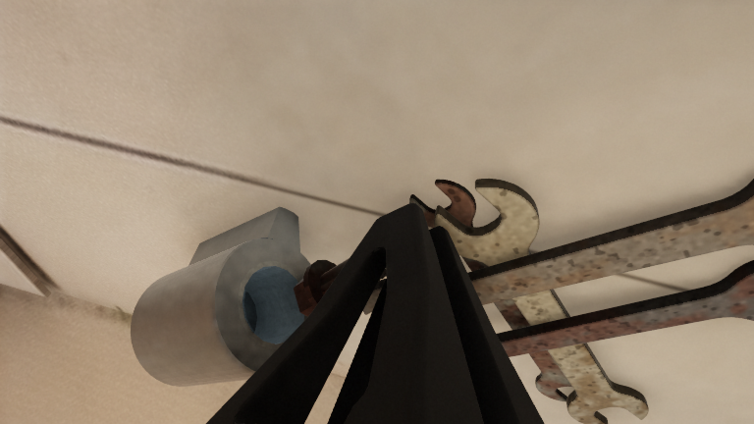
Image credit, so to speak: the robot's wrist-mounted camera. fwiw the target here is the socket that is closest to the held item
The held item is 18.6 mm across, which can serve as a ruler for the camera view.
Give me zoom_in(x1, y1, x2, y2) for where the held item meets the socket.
zoom_in(200, 210, 390, 400)
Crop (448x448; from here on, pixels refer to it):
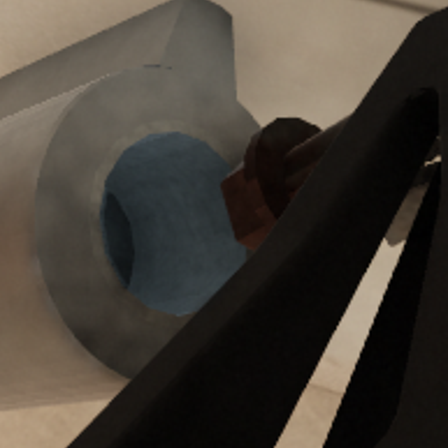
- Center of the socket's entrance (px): (178, 220)
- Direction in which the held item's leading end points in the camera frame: [-0.73, 0.48, 0.48]
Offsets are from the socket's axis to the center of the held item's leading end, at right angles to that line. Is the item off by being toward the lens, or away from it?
Away from the lens, 12 mm.
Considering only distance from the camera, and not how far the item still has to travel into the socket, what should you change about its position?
Move it closer to the camera
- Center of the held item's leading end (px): (264, 211)
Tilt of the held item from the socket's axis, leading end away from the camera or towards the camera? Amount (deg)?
5 deg towards
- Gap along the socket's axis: 3 mm
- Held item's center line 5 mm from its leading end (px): (290, 196)
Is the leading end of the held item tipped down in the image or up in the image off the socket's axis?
Down
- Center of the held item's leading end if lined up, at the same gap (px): (191, 217)
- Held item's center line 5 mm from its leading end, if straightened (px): (290, 204)
